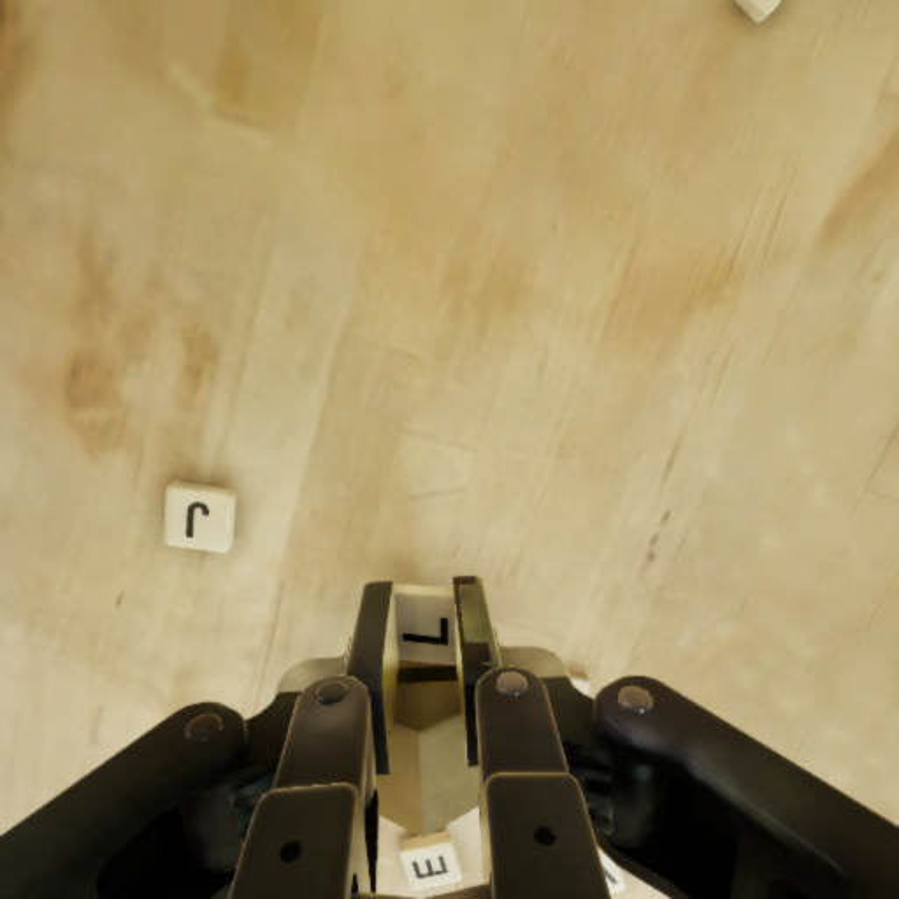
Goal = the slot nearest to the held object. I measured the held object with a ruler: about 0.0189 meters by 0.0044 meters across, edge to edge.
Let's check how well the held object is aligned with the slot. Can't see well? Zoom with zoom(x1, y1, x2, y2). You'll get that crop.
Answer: zoom(330, 530, 510, 710)
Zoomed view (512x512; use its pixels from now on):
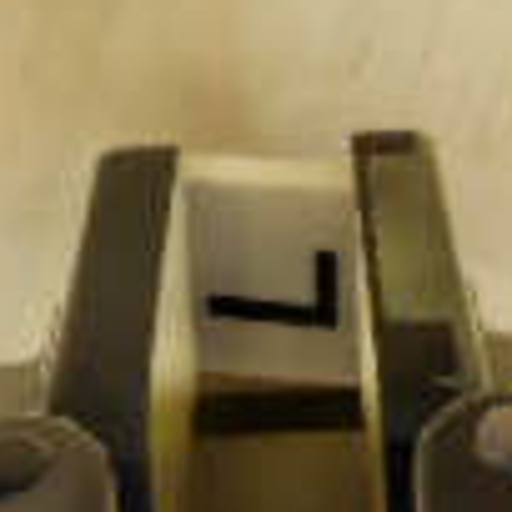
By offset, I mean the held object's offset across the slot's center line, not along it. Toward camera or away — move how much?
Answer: 3.7 mm toward the camera.
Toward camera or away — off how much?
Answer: 3.7 mm away from the camera.
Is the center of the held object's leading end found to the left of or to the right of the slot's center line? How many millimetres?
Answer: 2.4 mm right
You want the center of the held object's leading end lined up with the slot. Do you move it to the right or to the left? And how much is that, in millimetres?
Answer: 2.4 mm left
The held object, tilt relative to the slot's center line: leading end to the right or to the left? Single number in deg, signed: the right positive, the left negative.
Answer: 0
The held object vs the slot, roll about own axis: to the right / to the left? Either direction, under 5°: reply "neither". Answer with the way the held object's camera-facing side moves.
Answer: left
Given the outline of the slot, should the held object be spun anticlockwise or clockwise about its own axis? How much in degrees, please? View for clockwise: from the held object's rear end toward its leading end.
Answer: 13° anticlockwise
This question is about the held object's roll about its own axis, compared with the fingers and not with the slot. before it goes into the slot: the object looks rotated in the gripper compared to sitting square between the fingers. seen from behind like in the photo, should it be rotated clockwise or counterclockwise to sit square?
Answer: counterclockwise
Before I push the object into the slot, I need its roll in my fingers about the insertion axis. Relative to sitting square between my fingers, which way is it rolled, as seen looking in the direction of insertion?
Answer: Clockwise
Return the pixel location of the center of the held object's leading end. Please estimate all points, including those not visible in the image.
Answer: (286, 368)
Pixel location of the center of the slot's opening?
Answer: (260, 412)
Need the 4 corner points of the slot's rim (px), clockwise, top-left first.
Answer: (143, 396), (378, 386), (381, 429), (136, 440)
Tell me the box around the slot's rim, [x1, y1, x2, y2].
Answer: [136, 386, 381, 440]
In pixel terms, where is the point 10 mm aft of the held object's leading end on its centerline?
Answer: (281, 266)
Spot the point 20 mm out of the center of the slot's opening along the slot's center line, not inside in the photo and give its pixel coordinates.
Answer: (249, 200)
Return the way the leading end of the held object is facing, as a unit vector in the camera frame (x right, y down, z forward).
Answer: [0.04, 0.97, 0.25]
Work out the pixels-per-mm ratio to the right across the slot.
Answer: 11.8
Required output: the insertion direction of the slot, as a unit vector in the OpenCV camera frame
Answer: [0.03, 0.97, 0.25]
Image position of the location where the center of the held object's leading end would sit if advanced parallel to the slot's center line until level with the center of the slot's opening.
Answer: (287, 383)
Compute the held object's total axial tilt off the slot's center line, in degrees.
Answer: 0
